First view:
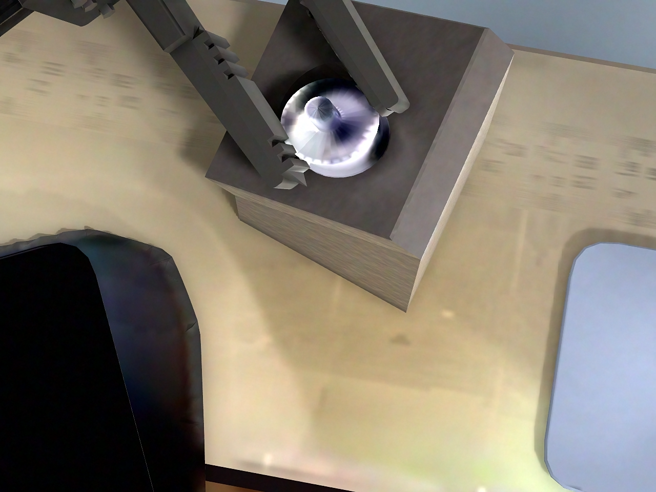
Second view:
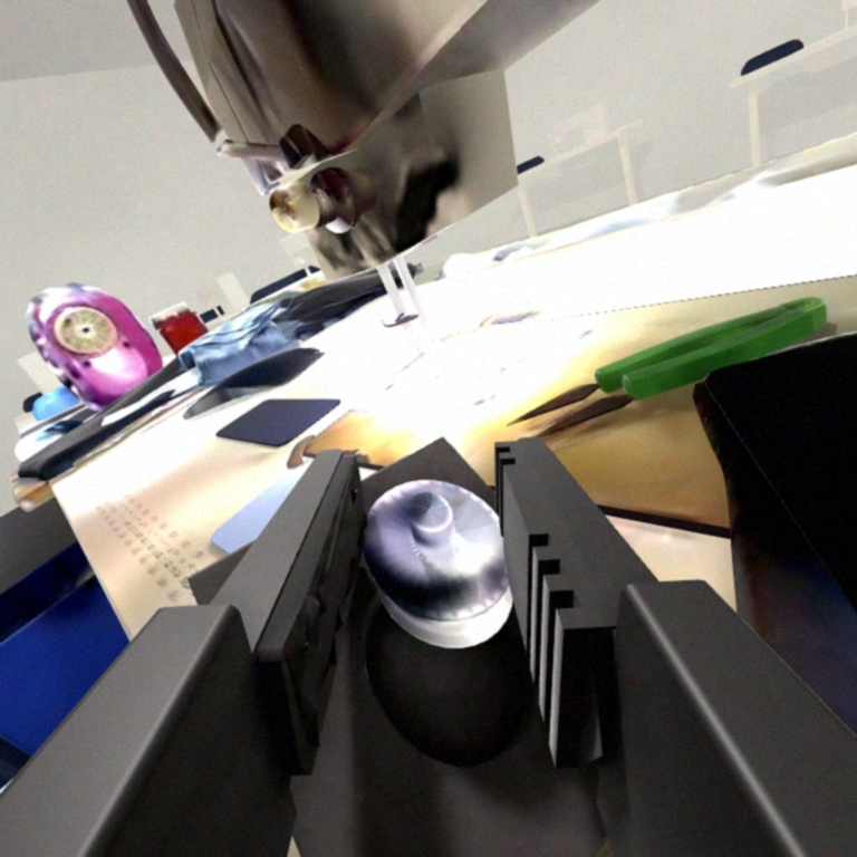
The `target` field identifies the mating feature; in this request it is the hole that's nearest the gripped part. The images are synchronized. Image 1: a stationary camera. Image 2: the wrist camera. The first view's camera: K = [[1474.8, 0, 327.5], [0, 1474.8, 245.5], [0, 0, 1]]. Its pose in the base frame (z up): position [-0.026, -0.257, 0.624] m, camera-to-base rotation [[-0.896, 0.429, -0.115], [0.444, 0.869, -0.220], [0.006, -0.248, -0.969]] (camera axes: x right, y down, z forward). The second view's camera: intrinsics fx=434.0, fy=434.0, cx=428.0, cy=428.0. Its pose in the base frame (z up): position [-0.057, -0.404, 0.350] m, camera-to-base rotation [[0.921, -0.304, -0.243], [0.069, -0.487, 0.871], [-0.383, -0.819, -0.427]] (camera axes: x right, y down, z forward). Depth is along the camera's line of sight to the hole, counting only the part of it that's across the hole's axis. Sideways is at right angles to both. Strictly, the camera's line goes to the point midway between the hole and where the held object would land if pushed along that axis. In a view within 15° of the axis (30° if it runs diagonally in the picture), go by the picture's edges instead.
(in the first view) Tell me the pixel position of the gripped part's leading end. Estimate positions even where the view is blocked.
(341, 135)

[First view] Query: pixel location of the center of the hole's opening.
(327, 109)

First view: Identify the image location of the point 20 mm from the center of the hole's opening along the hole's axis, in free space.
(277, 73)

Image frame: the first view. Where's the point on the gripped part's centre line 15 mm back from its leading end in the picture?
(314, 108)

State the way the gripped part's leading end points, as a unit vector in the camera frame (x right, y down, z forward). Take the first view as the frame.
[0.40, 0.33, 0.85]

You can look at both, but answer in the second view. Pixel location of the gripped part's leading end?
(441, 572)

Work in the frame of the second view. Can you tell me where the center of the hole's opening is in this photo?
(450, 651)

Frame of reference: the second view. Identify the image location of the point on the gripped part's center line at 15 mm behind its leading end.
(436, 522)

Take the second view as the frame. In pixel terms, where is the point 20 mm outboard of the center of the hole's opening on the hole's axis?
(468, 615)

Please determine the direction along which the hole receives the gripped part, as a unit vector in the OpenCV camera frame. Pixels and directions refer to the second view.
[-0.07, 0.61, 0.79]

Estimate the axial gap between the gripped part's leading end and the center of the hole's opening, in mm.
3 mm

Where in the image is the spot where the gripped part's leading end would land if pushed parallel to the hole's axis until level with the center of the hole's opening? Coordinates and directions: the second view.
(440, 577)

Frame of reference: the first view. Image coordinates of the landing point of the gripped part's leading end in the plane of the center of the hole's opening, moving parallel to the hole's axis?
(347, 139)

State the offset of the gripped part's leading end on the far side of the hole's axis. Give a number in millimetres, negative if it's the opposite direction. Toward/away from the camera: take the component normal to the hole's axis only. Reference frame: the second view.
10

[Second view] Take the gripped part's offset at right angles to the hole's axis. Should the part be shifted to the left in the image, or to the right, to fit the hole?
It should be shifted to the right.

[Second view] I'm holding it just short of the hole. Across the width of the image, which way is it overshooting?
To the left.

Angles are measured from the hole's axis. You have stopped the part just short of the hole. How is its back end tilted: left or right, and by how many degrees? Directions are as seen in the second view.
Left, 10°

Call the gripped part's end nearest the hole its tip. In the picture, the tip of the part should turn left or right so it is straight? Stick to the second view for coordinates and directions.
left

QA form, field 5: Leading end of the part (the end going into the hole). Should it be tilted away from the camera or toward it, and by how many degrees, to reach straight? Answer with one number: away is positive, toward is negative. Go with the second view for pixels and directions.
4°

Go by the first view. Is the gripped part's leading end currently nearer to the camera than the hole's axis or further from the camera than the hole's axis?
nearer

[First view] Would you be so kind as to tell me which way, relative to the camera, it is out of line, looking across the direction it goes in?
Toward the camera

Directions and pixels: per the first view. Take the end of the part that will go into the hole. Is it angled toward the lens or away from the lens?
Away from the lens
